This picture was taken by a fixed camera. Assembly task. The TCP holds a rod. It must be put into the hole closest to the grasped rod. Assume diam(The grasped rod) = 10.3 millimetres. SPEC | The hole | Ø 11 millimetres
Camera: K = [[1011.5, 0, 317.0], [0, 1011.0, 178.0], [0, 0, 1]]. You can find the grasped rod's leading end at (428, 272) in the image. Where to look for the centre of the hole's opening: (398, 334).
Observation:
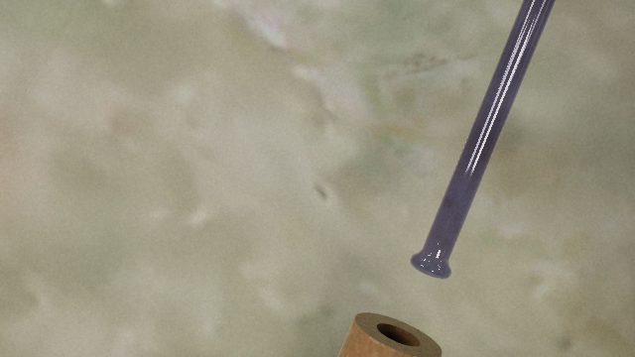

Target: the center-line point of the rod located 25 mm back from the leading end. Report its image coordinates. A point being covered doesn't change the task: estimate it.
(467, 174)

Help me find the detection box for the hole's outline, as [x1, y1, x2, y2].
[376, 323, 420, 346]

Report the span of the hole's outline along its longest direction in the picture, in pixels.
47

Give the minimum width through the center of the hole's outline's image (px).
14

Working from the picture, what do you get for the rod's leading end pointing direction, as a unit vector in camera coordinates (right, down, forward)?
[-0.35, 0.92, 0.17]

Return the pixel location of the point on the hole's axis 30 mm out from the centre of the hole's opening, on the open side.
(447, 218)

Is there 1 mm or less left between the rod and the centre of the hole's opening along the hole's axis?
no

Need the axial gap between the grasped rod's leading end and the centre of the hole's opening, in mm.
15.5

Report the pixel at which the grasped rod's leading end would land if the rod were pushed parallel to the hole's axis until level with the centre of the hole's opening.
(403, 330)

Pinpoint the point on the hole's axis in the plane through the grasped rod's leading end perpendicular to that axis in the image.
(423, 275)

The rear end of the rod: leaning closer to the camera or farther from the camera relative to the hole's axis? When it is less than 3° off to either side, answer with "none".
none

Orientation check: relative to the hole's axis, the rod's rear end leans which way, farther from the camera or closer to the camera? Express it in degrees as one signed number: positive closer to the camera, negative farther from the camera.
-1

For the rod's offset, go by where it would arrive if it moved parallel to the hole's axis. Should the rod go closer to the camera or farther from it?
Closer

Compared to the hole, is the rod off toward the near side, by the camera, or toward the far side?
Toward the far side, 4.5 mm.

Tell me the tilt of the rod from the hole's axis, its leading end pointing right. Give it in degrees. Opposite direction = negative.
1

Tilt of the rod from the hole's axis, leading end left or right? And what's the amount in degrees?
1° right

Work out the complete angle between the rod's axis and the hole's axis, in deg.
1
